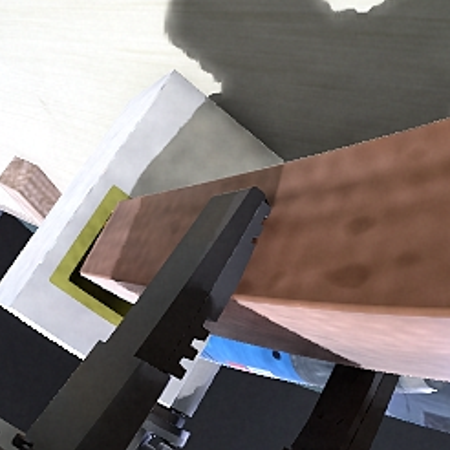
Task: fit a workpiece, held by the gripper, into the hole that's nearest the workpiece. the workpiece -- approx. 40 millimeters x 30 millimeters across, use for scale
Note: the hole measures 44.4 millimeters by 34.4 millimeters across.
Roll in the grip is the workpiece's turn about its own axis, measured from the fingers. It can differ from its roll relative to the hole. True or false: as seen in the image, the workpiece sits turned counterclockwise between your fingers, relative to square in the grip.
True
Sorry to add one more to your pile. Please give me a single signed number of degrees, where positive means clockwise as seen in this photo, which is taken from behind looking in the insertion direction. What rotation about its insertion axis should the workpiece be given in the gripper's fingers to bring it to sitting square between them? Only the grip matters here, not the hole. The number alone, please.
6
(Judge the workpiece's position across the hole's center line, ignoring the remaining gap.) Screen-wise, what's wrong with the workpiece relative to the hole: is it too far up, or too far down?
It's too far up on the screen.
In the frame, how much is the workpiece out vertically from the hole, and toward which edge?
4.1 mm, toward the top edge
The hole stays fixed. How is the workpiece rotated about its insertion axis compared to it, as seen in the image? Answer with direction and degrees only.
counterclockwise 5 degrees
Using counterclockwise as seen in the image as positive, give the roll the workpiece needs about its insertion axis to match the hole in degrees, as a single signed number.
-5
